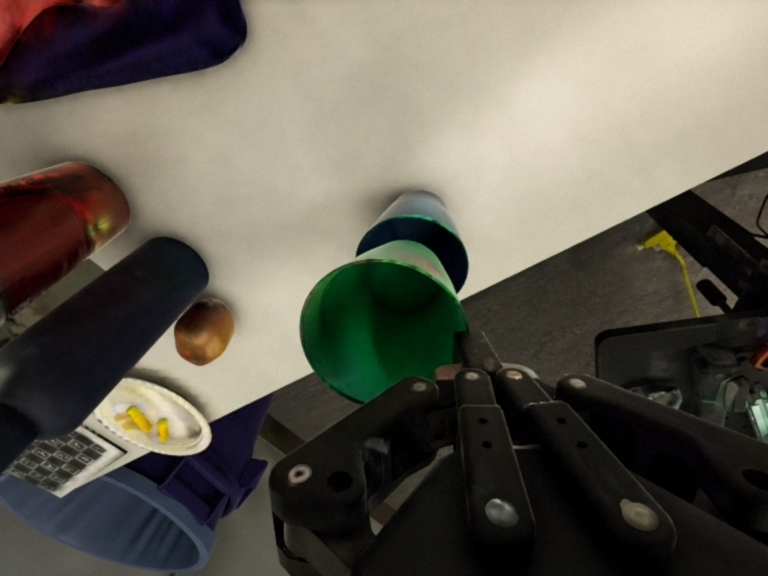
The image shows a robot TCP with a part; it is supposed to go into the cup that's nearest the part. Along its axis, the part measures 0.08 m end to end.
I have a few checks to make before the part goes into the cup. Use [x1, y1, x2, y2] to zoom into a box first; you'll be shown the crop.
[260, 150, 600, 490]
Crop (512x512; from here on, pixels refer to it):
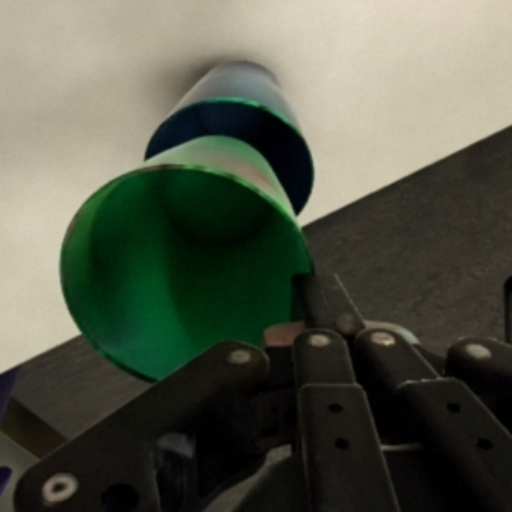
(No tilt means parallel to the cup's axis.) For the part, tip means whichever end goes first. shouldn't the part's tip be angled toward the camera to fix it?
yes
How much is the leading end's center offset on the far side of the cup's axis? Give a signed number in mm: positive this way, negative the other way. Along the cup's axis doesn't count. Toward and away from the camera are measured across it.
-4.4
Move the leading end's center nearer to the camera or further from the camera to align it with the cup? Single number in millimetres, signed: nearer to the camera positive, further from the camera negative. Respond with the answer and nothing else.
-4.4
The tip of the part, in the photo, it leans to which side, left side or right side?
right
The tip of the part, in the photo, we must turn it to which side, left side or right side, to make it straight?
left
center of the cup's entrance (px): (227, 177)
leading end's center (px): (216, 194)
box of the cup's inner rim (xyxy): [146, 101, 311, 241]
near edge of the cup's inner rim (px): (239, 102)
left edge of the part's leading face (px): (157, 183)
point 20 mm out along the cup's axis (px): (223, 202)
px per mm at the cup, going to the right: 2.2
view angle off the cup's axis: 33°
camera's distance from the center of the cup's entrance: 26.8 cm
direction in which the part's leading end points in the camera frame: [0.16, -0.38, 0.91]
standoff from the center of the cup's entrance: 20.9 mm
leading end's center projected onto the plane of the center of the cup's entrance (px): (221, 168)
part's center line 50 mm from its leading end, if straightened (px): (203, 271)
